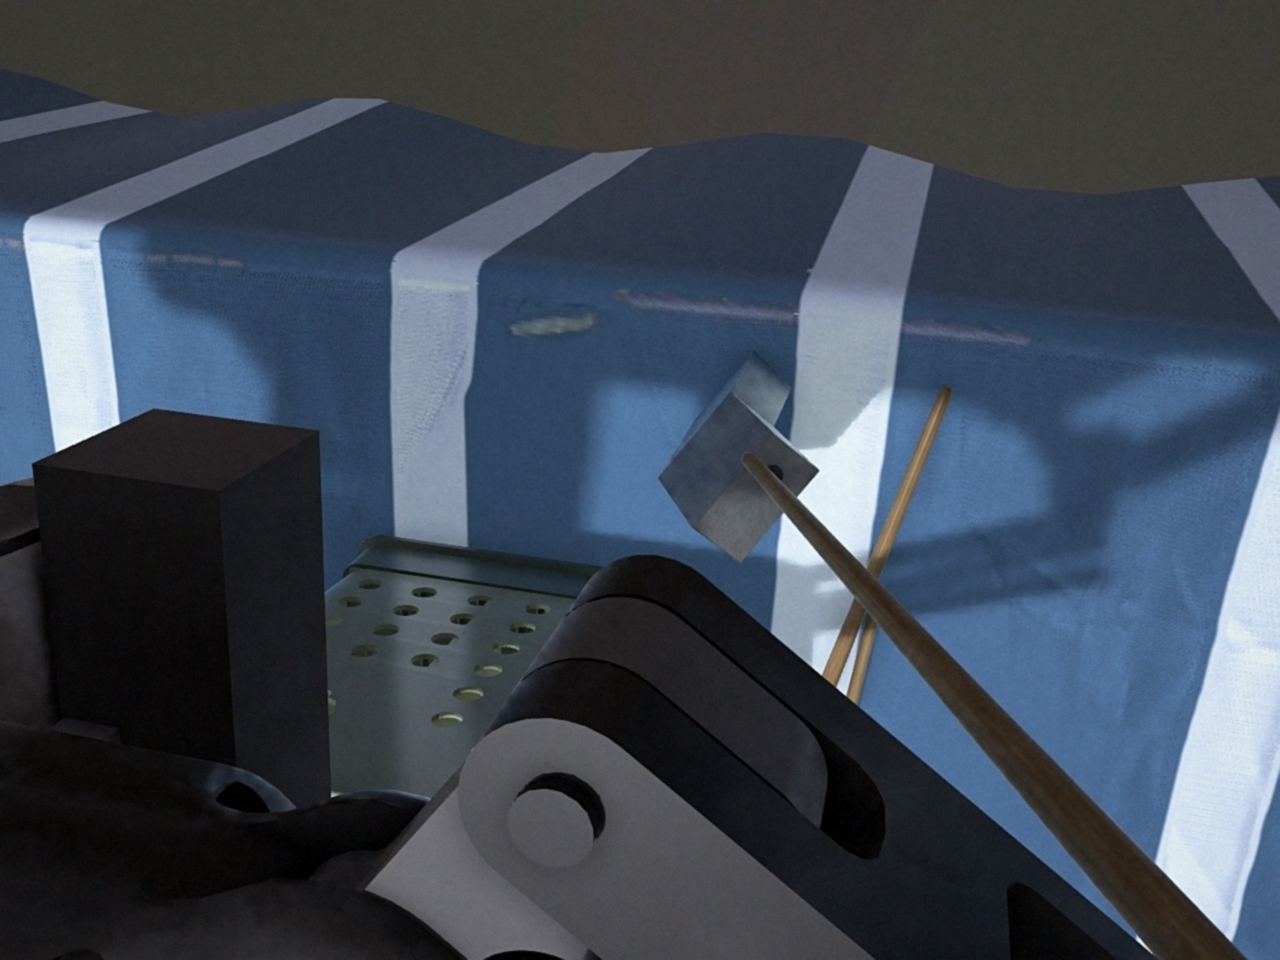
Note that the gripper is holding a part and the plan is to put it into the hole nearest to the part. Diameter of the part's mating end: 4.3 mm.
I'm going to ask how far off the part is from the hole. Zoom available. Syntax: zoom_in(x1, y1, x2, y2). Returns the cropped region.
zoom_in(680, 390, 810, 520)
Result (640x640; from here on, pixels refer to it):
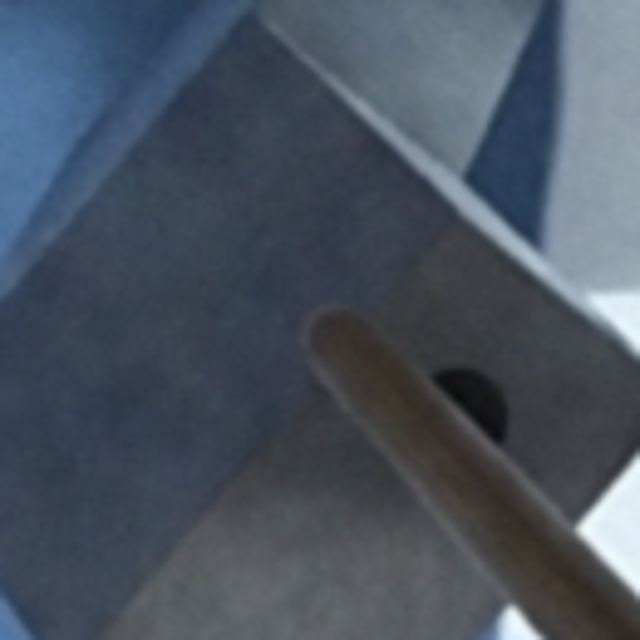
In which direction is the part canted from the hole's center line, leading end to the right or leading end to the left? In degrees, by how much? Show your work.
Leading end at [328, 328]
30 mm back along its center line: [521, 542]
If it were straight, that would be at [522, 538]
The difference has a component of 0.9 px to the left
At about 20.79 px/mm, that's 0.9 / 20.79 = 0.0 mm
Its back end leans asin(0.0 / 30) = 0° that way
Final answer: 0°
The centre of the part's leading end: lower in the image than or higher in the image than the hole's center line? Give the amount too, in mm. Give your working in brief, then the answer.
Leading end at [328, 328], hole at [453, 422]
Gap along the axis ≈ 1.5 mm
Pushed straight in, it lands at [319, 319]
Its miss has a component of 113.9 px toward the top of the picture
Scale that way ≈ 18.51 px/mm
Offset = 113.9 / 18.51 = 6.2 mm
Final answer: 6.2 mm higher
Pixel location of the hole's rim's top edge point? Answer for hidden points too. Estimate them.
[455, 368]
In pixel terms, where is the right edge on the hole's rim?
[508, 418]
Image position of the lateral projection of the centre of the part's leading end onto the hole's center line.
[462, 432]
